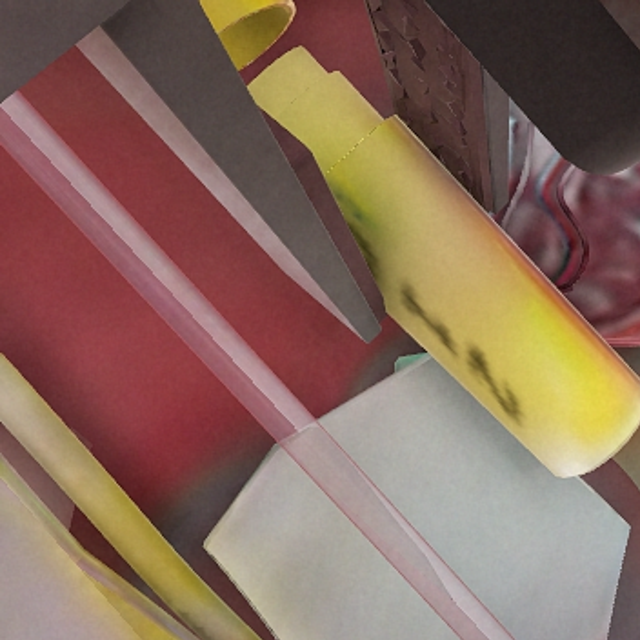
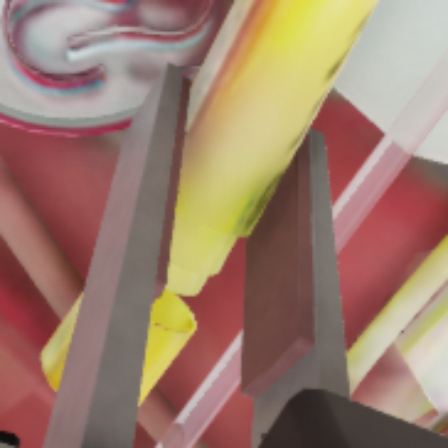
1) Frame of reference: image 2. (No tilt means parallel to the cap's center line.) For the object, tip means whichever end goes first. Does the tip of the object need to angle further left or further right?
Further left
